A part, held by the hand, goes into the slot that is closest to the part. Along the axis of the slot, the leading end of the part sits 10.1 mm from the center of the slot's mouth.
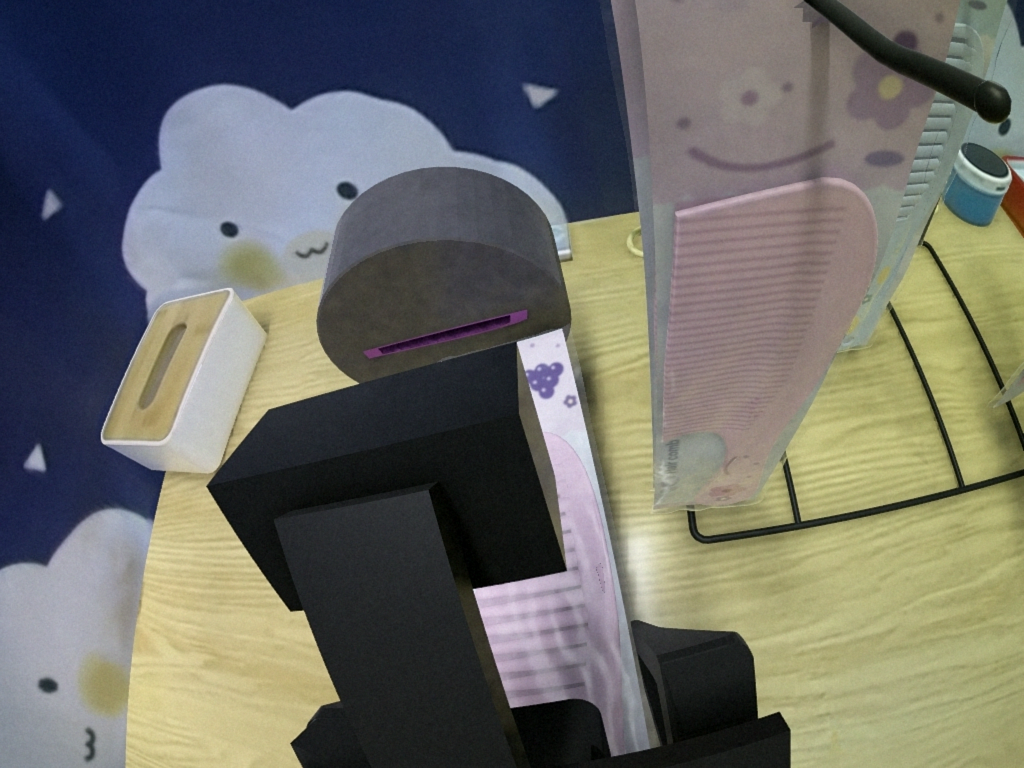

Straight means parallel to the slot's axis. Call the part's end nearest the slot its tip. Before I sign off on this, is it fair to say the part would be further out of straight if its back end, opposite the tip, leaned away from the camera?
Yes
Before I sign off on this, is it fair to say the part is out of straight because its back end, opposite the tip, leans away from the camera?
Yes
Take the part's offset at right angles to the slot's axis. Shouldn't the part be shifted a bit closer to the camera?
No
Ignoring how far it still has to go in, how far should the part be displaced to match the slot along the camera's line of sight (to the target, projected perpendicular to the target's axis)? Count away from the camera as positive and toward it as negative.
+5.4 mm
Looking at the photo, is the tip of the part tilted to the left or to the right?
To the left.
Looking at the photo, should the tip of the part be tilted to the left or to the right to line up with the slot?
To the right.
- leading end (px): (501, 342)
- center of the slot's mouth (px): (444, 336)
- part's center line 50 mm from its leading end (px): (519, 442)
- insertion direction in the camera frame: [-0.10, -0.83, 0.55]
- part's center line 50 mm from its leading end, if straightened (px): (511, 440)
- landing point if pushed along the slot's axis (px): (499, 325)
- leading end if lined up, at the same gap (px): (444, 353)
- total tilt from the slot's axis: 4.5°
